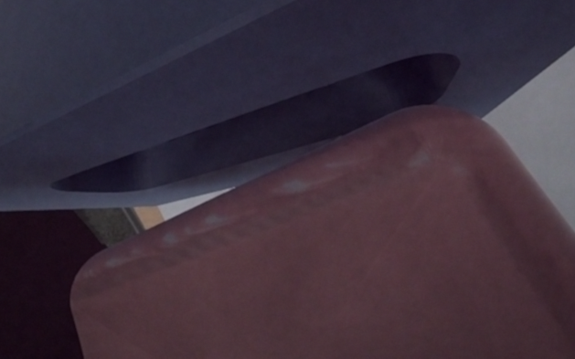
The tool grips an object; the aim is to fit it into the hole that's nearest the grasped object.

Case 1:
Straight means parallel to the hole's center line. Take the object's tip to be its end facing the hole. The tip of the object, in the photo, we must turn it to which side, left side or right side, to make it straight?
right

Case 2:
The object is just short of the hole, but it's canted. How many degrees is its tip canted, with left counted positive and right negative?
+12°

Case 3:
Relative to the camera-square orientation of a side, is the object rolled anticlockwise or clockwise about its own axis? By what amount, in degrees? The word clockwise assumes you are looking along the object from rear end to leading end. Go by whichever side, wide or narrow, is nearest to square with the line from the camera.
27 degrees anticlockwise

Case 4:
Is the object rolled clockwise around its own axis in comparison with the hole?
No

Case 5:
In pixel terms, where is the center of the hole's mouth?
(219, 152)

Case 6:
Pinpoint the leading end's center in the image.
(228, 194)

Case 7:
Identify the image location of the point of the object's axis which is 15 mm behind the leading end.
(259, 273)

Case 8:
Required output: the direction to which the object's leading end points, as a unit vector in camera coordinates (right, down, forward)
[-0.37, -0.89, 0.28]

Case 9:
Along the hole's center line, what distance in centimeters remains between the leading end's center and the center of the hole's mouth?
0.8 cm

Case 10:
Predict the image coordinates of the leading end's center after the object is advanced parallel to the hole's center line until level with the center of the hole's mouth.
(220, 152)
